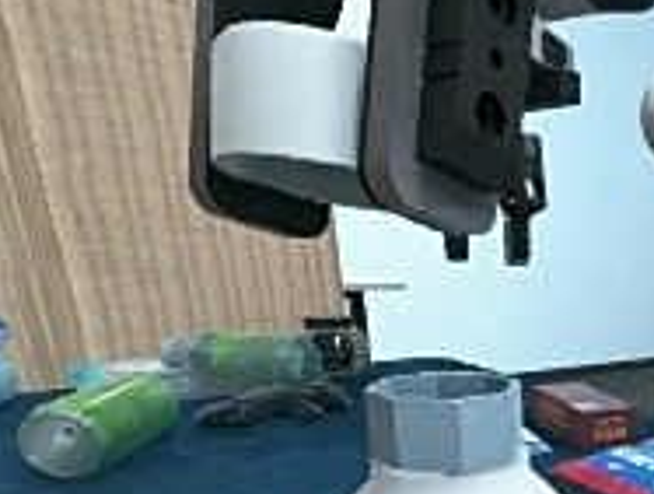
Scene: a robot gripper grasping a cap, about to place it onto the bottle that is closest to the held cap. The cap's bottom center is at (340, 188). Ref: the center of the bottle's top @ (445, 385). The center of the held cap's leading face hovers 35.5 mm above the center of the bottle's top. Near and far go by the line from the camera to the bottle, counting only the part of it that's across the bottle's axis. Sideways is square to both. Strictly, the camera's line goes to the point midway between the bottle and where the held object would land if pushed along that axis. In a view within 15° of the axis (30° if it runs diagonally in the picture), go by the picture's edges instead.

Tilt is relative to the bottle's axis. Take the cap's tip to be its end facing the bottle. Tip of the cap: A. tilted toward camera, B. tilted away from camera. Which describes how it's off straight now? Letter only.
A
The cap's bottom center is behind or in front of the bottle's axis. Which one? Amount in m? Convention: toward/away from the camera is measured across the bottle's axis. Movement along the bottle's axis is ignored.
Can't tell exactly from this view: probably between 0.0140 m in front and 0.0000 m. A closer look or another angle would help.
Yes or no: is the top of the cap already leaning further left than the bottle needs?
no
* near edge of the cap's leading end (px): (332, 162)
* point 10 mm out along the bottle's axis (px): (441, 335)
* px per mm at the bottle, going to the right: 5.2
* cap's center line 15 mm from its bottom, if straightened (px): (328, 86)
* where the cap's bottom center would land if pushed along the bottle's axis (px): (365, 396)
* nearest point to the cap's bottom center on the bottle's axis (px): (430, 195)
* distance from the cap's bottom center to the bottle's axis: 0.0166 m
